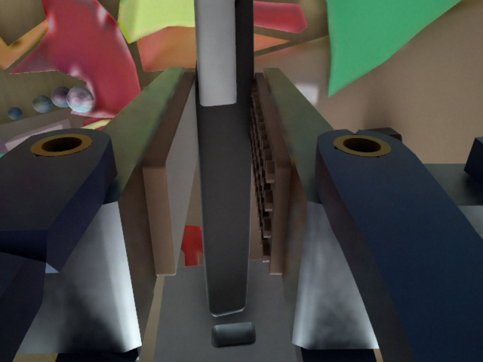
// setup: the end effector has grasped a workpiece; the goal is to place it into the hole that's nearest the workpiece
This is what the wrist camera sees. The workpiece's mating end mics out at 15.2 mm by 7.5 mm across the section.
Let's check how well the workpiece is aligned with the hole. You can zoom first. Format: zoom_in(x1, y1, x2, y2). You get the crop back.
zoom_in(120, 162, 320, 362)
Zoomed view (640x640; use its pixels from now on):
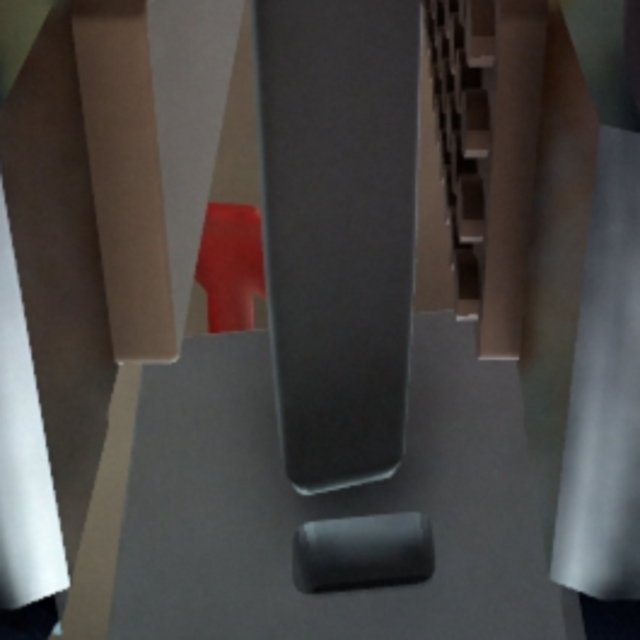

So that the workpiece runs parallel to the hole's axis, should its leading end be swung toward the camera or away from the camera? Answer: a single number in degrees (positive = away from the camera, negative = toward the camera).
-2

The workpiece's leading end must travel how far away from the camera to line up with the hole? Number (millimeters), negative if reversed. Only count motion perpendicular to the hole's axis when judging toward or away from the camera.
-10

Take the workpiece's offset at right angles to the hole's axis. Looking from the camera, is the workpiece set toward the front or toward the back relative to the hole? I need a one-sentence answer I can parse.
It is set toward the back.

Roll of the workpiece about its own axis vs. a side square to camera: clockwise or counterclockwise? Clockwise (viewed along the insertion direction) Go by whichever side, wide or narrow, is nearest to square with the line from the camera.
Counterclockwise

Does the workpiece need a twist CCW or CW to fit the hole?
It needs a 10° twist CW.

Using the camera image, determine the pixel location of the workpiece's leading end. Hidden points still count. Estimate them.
(342, 465)

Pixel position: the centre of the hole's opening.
(363, 552)

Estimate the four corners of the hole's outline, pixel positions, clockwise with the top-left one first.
(292, 523), (430, 510), (437, 582), (291, 596)

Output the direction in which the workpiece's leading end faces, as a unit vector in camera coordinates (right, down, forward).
[-0.02, 0.79, 0.62]

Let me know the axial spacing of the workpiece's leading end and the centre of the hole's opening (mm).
3 mm

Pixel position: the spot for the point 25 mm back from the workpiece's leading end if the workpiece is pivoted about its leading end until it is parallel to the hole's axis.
(319, 335)

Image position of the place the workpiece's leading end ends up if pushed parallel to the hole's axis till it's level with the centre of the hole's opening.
(344, 478)
